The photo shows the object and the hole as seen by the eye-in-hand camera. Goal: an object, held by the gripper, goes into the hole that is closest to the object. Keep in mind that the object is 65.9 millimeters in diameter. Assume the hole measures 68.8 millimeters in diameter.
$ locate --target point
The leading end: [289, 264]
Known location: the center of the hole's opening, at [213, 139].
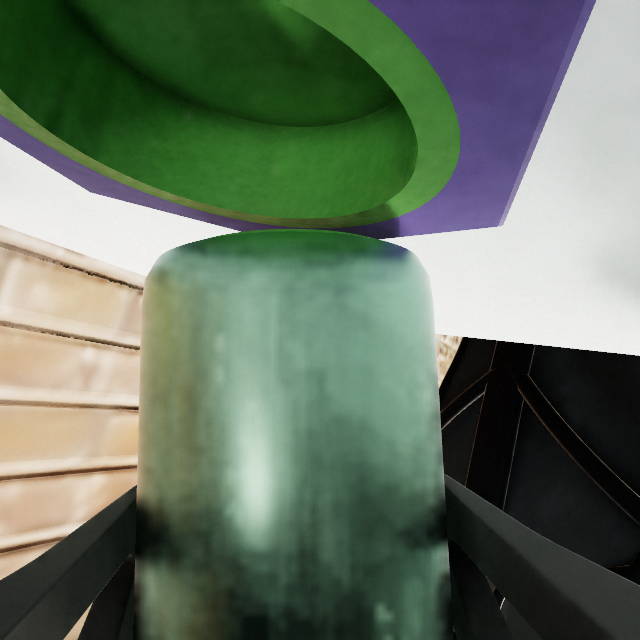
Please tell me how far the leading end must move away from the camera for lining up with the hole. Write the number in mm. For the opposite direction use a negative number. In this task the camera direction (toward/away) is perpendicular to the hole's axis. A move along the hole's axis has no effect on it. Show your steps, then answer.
Leading end at [289, 264], hole at [213, 139]
Gap along the axis ≈ 10.8 mm
Pushed straight in, it lands at [297, 221]
Its miss has a component of 57.2 px away from the camera
Scale that way ≈ 1.85 px/mm
Offset = 57.2 / 1.85 = 30.9 mm
Final answer: -30.9
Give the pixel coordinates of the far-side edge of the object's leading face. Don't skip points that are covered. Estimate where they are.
[276, 288]
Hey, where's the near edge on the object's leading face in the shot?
[311, 222]
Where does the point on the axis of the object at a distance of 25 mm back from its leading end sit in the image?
[291, 368]
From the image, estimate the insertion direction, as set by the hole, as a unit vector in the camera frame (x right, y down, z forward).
[0.18, -0.98, 0.13]
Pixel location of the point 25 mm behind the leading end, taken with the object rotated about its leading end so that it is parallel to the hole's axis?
[269, 367]
